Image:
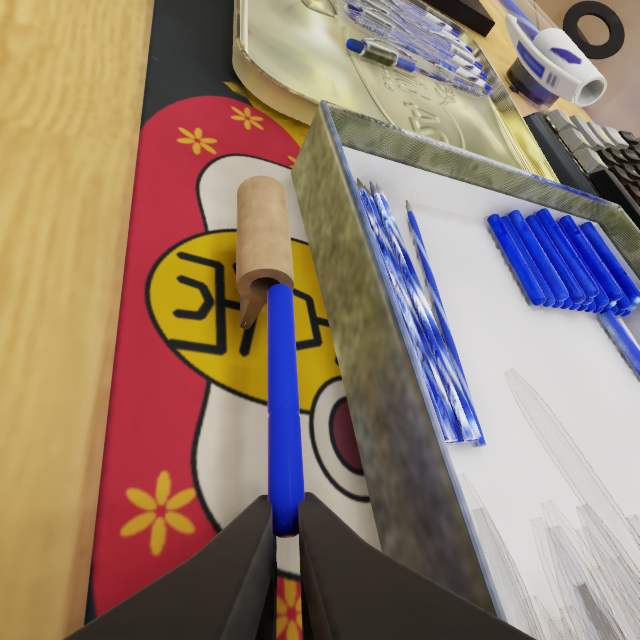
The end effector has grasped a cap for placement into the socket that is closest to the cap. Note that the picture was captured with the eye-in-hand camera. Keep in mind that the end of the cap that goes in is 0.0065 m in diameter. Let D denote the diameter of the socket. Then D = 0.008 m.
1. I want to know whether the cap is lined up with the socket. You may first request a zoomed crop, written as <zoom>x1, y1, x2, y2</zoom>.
<zoom>160, 200, 370, 410</zoom>
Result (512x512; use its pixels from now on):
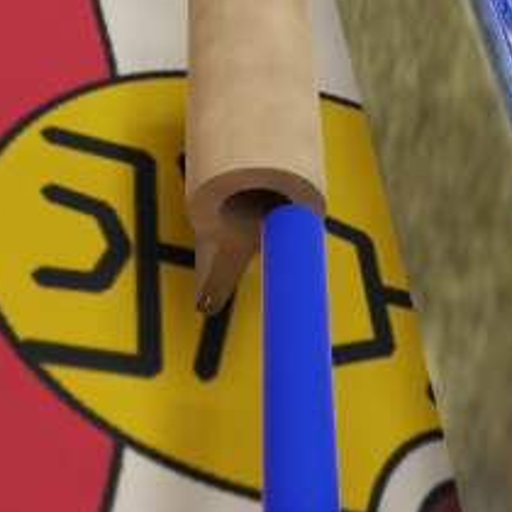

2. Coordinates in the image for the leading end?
[292, 224]

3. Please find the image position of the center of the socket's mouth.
[257, 212]

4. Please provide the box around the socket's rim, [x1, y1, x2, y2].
[219, 188, 295, 234]

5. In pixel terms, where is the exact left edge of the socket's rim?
[219, 213]

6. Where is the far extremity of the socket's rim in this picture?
[259, 234]

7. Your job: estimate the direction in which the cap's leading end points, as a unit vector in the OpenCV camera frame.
[-0.08, -0.78, 0.62]

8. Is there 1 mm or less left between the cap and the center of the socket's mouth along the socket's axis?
no

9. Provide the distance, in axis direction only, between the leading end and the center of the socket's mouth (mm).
3.3

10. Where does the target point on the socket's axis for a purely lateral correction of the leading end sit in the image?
[258, 236]

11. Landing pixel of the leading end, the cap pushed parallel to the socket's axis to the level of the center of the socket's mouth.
[291, 200]

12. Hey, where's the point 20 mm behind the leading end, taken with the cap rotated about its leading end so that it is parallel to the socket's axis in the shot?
[303, 396]

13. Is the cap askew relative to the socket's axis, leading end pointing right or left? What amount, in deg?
1° right

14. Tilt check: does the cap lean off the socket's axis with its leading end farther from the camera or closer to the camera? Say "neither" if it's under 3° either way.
farther

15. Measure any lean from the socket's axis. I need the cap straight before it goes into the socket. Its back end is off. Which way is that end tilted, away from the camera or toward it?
Toward the camera.

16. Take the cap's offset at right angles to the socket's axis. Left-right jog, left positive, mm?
3.6 mm

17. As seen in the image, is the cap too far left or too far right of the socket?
Too far right

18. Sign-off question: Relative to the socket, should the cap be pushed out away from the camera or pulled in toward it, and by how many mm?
Out away from the camera, 1.8 mm

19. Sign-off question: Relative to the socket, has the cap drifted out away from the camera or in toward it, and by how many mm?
In toward the camera, 1.8 mm
